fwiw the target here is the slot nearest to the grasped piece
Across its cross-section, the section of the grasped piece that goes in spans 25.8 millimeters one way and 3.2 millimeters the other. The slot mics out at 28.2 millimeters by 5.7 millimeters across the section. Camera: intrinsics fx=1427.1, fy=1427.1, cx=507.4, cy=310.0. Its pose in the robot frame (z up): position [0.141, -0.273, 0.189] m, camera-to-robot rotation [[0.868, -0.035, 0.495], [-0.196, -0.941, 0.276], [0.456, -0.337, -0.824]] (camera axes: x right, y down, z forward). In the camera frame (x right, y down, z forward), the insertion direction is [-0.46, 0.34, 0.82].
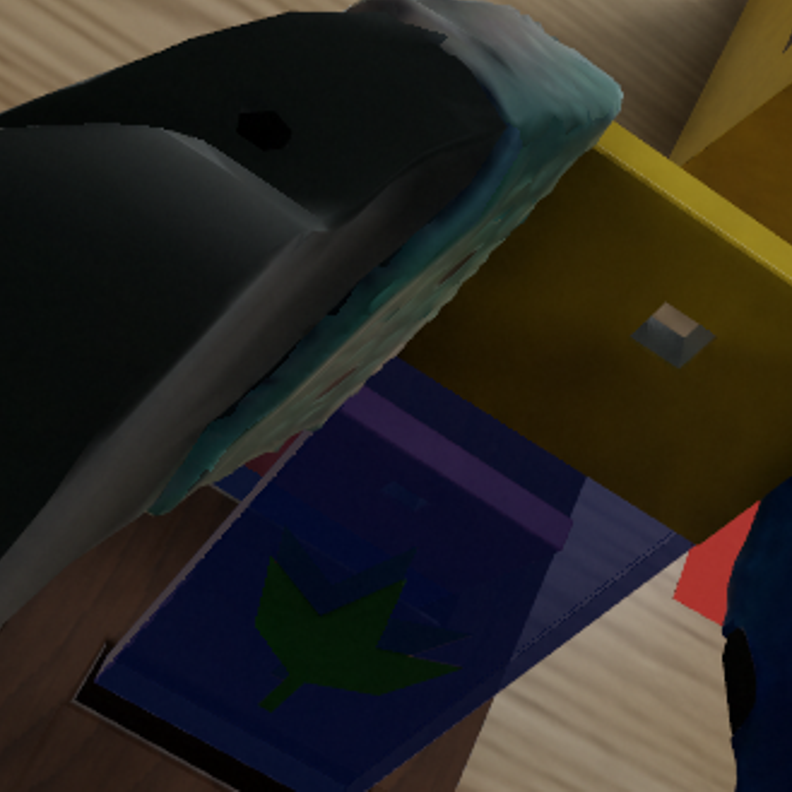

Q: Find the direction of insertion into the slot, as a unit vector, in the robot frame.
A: [0.00, 0.00, -1.00]
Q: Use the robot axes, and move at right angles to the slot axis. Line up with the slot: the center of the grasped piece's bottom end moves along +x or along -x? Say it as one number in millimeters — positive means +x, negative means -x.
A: 0.5
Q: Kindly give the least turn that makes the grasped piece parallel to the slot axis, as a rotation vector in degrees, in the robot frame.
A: [15, -10, 0]
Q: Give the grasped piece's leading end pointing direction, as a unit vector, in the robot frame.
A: [-0.18, -0.26, -0.95]
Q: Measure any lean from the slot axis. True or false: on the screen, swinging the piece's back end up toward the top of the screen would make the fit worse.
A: True
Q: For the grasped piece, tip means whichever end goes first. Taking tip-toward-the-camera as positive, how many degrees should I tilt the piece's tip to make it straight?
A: -12 degrees
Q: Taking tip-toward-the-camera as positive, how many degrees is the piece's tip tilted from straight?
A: 12 degrees
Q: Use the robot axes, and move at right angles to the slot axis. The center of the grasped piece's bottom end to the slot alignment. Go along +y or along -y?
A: -y
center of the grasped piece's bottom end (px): (223, 735)
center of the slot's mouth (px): (224, 745)
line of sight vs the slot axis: 17°
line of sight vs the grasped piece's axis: 32°
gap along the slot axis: 1.8 mm
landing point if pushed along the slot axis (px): (218, 737)
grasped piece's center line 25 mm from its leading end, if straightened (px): (318, 706)
